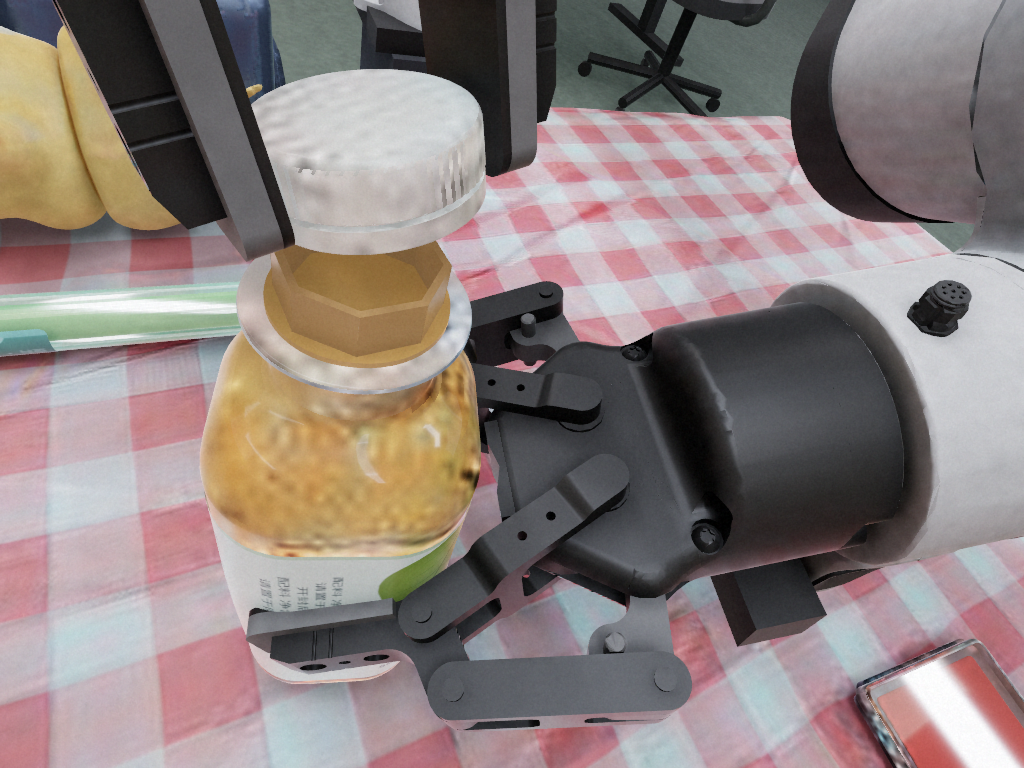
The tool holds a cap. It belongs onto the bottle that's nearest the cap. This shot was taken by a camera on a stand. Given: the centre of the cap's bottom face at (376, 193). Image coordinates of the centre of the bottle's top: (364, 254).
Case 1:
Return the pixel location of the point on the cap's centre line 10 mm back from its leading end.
(365, 131)
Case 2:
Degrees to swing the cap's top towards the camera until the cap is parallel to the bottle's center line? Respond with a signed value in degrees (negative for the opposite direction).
6
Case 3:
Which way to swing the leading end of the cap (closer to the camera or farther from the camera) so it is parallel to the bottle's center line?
Farther
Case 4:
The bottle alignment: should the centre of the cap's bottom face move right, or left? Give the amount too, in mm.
Left, 1.2 mm
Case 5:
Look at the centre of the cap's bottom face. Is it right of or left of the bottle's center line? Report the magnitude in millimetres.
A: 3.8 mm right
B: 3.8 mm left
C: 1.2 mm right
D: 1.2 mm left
C
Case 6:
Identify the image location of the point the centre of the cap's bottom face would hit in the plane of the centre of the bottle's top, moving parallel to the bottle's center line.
(371, 243)
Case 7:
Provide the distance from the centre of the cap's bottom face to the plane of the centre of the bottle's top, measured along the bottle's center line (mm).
10.3 mm
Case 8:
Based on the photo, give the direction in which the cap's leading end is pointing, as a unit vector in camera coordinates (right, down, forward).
[0.00, 0.69, 0.72]
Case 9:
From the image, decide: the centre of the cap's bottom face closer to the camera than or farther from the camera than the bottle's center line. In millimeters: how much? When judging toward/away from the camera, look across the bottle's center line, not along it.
Farther, 3.0 mm
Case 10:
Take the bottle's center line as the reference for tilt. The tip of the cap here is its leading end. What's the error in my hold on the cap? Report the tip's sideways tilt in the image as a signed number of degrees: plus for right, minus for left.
13°
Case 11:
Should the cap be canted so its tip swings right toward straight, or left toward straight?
Left
